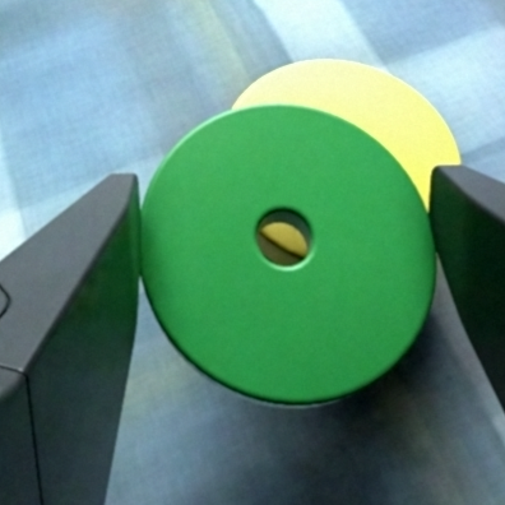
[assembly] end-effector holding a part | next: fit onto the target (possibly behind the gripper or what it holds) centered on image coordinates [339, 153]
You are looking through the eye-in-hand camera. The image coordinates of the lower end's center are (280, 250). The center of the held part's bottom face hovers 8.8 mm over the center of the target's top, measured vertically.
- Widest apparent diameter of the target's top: 247 px
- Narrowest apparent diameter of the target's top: 203 px
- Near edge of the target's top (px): (314, 264)
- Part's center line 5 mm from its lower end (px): (282, 242)
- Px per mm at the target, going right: 5.7
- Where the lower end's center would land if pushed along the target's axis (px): (275, 272)
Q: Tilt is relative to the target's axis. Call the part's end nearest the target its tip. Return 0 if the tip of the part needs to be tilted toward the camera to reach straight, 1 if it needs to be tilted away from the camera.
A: 0
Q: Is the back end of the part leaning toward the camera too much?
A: Yes
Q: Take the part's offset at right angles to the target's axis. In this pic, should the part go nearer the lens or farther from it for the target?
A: Farther
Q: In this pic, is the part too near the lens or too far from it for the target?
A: Too near
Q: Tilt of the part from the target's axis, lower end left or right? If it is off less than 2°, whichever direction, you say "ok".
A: Left
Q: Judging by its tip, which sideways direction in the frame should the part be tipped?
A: Right
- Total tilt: 10°
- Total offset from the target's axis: 2.57 cm
